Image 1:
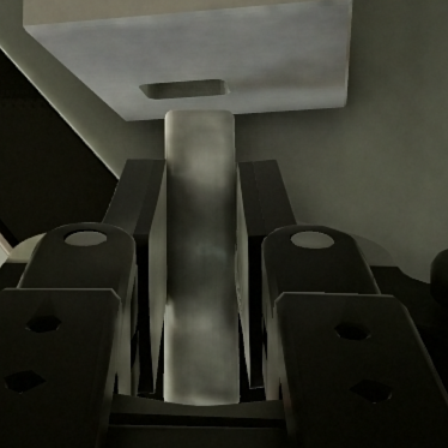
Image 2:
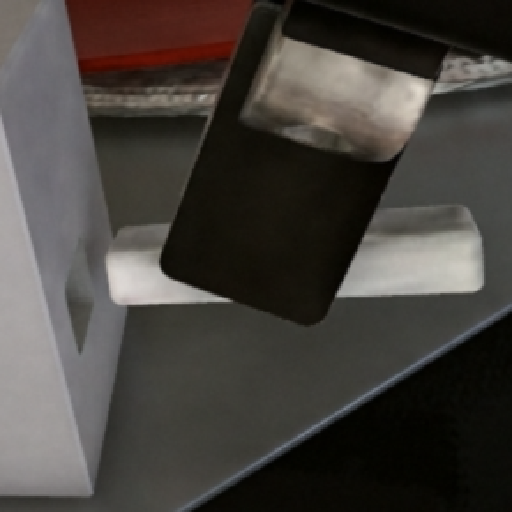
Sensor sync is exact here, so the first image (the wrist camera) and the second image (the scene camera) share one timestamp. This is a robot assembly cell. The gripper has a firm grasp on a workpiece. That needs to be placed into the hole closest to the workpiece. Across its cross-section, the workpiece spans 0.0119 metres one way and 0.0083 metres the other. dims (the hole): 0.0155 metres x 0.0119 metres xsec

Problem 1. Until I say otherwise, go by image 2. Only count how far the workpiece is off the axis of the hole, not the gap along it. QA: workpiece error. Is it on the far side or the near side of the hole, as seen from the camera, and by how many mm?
Far side, 0.8 mm
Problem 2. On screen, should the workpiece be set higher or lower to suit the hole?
lower
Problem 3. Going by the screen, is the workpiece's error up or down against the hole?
The error is up on the screen.
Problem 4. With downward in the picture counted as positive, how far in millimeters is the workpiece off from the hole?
-3.9 mm
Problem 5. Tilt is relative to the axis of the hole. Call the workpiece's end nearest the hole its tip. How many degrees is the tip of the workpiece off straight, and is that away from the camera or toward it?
2°, away from the camera
